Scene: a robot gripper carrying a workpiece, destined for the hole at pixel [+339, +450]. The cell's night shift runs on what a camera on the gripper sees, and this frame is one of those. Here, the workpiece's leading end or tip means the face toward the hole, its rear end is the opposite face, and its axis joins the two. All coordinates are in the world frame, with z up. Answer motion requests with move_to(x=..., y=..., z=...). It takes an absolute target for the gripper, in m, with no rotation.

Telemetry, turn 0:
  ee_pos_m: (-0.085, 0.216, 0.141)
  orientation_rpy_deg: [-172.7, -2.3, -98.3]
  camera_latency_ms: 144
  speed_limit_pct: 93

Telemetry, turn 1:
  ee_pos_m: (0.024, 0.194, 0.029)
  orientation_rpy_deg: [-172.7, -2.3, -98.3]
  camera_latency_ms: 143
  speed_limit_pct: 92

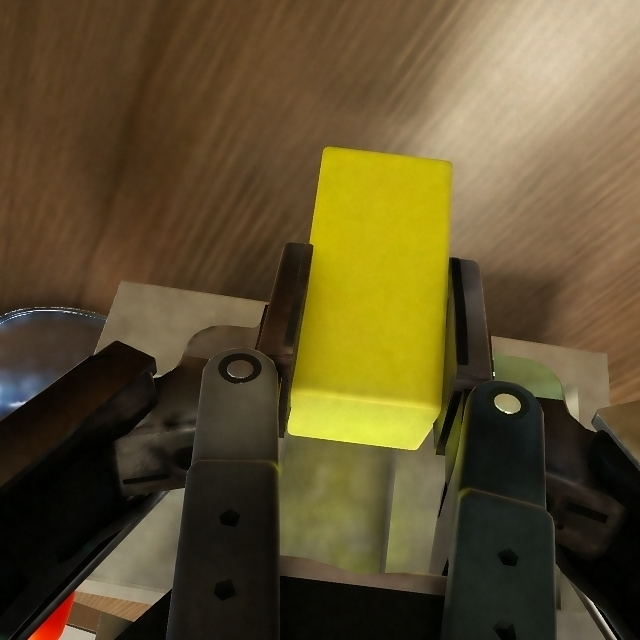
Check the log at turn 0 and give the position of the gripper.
(-0.085, 0.216, 0.141)
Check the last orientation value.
[-172.7, -2.3, -98.3]
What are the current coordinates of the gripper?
(0.024, 0.194, 0.029)
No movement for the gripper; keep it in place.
move_to(x=0.024, y=0.194, z=0.029)
